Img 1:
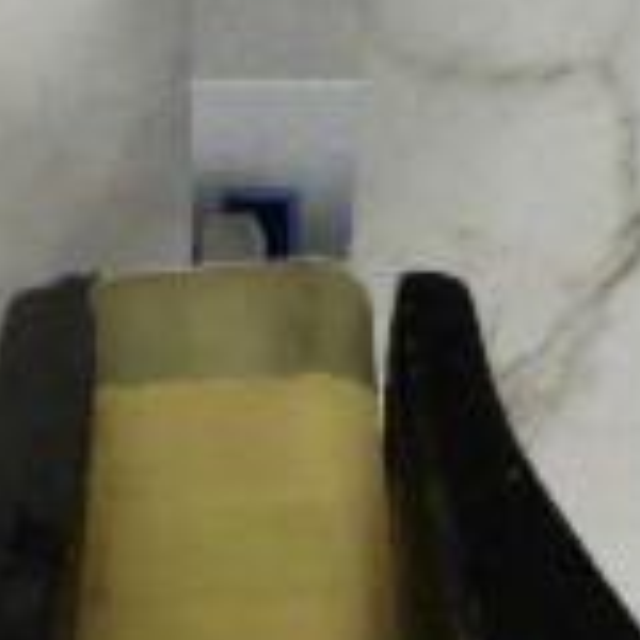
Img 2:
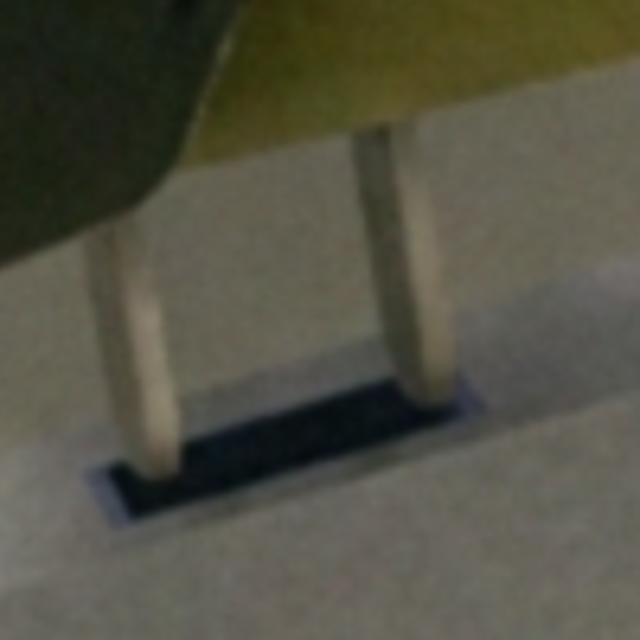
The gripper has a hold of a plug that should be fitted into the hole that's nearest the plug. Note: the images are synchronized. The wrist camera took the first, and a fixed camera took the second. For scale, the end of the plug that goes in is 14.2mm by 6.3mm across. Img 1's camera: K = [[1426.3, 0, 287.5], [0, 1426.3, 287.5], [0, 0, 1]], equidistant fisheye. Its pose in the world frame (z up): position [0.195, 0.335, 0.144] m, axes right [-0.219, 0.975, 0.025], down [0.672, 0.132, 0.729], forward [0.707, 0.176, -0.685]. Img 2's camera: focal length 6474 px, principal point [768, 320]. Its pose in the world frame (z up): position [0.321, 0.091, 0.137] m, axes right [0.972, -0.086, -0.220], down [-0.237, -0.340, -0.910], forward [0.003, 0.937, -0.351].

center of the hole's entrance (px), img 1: [259, 247]
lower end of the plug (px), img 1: [239, 256]
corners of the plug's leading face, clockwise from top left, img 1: [206, 214], [257, 210], [270, 294], [222, 298]
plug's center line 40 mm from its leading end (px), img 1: [243, 600]
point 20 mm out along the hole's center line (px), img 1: [261, 394]
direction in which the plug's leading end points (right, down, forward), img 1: [-0.03, -0.79, 0.61]
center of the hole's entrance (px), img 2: [284, 442]
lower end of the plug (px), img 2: [290, 432]
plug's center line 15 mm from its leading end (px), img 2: [235, 108]
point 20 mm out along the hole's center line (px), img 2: [169, 21]
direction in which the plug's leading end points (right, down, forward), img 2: [0.13, 0.94, 0.33]
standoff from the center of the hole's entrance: 1 mm
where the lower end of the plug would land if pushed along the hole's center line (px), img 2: [296, 456]
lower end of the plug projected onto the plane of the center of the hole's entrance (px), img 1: [239, 248]

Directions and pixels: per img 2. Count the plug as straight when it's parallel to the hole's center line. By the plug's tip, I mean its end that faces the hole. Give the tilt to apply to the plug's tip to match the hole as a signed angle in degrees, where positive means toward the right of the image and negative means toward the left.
+5.3°

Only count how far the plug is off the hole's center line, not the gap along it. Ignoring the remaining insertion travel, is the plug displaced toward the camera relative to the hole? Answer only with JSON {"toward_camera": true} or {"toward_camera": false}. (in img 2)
{"toward_camera": true}

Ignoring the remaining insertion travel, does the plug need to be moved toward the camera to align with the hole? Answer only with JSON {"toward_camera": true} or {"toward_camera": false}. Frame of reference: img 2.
{"toward_camera": false}

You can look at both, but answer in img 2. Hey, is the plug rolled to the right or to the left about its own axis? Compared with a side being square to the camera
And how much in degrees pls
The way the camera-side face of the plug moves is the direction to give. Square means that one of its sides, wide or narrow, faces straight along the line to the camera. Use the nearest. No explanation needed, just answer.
right, 14.9°

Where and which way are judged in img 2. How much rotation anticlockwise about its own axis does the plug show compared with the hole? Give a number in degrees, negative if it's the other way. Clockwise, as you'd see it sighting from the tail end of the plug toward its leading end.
6.8

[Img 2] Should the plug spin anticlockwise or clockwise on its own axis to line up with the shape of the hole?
clockwise

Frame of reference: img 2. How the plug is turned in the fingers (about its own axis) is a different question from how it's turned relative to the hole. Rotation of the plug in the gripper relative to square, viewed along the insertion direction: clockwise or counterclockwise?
Counterclockwise
